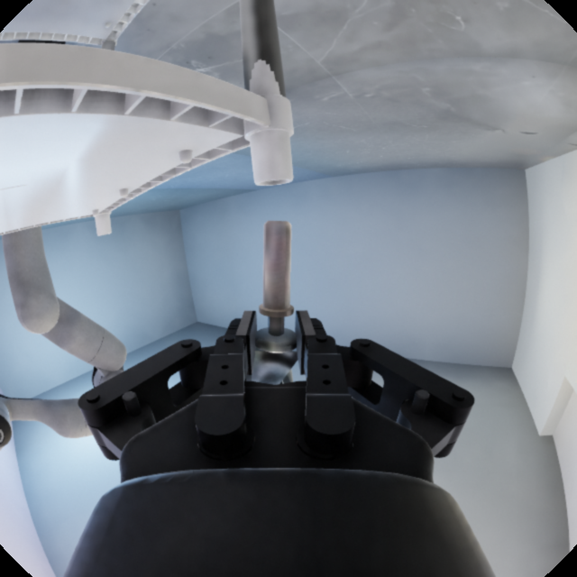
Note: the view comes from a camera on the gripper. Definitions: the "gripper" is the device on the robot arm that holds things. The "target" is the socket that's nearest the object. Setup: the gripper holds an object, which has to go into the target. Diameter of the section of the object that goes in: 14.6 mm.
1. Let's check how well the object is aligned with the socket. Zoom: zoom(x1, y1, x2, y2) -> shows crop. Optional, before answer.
zoom(180, 150, 380, 350)
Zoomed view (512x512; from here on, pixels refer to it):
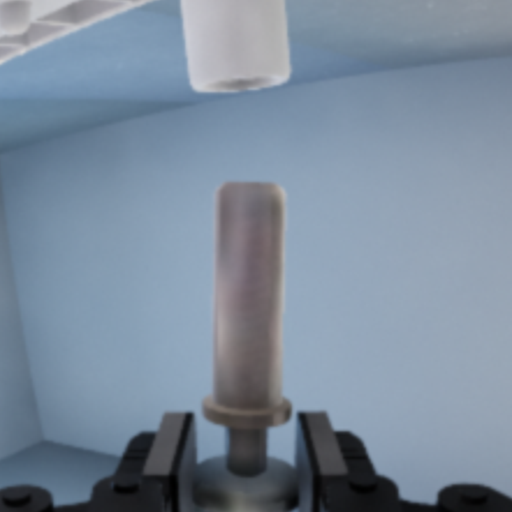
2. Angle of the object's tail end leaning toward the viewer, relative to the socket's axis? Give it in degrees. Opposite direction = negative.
+1
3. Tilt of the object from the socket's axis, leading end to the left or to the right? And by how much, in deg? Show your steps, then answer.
Leading end at (250,182)
50 mm back along its center line: (243,417)
If it were straight, that would be at (274,414)
The difference has a component of 31.4 px to the left
At about 4.61 px/mm, that's 31.4 / 4.61 = 6.8 mm
Its tail end leans asin(6.8 / 50) = 8° that way, so its leading end points to the right
Final answer: Right, 8°
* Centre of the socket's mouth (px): (240,84)
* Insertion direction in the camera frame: [-0.10, -0.96, -0.25]
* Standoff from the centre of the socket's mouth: 20.4 mm
